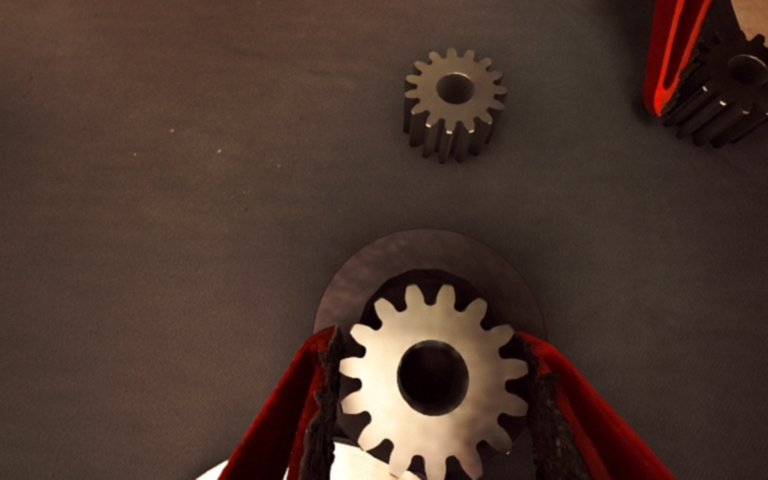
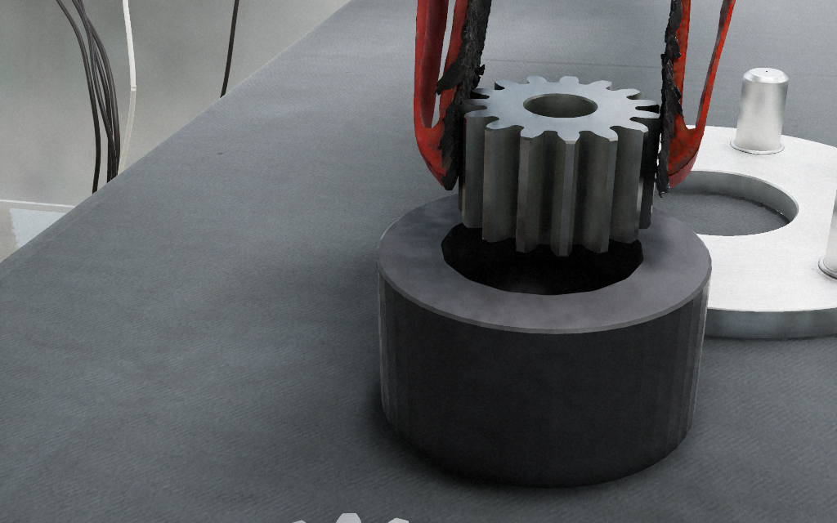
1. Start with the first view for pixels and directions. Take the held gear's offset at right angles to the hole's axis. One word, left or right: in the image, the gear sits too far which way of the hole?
left
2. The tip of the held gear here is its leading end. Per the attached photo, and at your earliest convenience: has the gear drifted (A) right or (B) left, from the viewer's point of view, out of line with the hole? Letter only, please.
B
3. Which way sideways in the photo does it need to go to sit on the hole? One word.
right
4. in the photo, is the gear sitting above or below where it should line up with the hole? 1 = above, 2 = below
2
